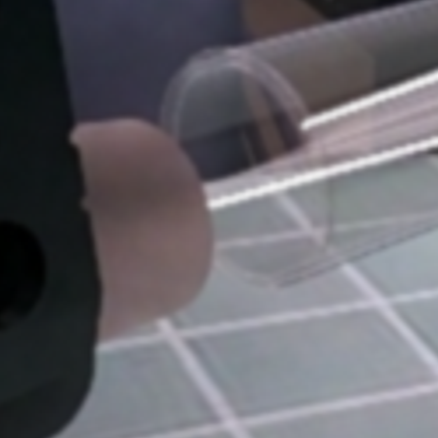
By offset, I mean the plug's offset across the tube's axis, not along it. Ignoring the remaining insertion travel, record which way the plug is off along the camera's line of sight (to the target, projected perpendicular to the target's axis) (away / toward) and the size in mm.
Away, 5 mm
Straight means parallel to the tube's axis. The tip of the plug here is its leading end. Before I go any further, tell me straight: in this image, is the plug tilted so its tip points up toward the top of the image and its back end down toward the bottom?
No
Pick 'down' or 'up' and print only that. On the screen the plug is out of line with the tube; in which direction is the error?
down
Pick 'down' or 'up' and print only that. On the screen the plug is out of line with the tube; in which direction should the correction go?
up
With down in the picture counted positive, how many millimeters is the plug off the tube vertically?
1 mm
